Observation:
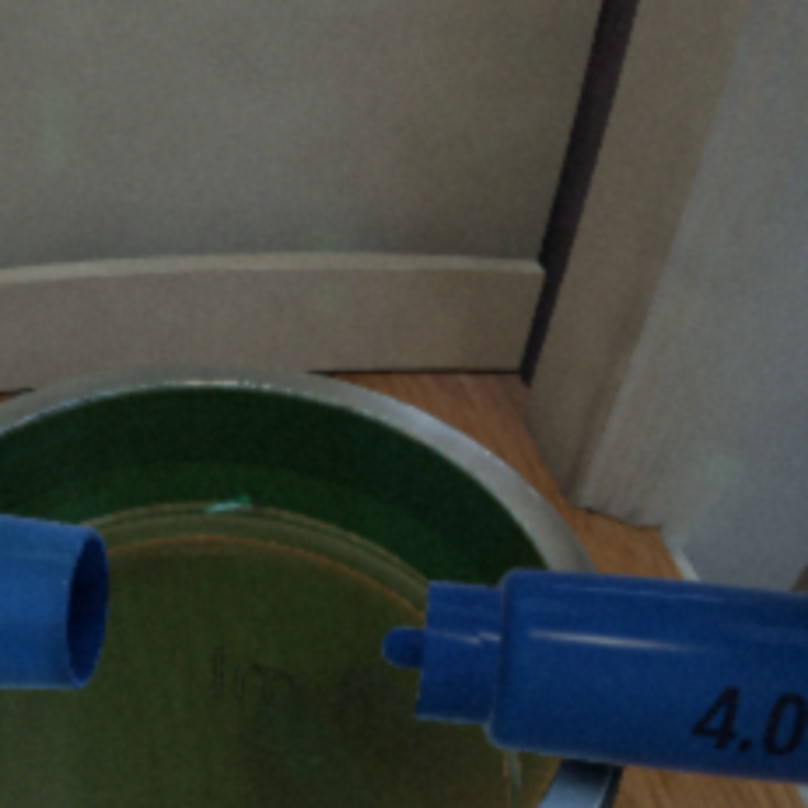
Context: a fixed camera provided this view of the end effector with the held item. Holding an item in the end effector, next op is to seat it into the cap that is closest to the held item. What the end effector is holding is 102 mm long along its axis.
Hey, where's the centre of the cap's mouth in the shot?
x=88, y=609

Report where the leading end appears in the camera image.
x=381, y=645

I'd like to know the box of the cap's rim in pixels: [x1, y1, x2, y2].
[66, 536, 107, 681]

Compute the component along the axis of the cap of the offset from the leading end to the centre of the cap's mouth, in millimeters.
26.0 mm

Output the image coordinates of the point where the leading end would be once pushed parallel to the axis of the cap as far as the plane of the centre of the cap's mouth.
x=97, y=618

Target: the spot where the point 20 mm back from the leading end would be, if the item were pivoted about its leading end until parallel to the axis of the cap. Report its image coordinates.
x=596, y=666

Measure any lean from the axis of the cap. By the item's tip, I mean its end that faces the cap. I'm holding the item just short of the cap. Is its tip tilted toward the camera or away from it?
Away from the camera.
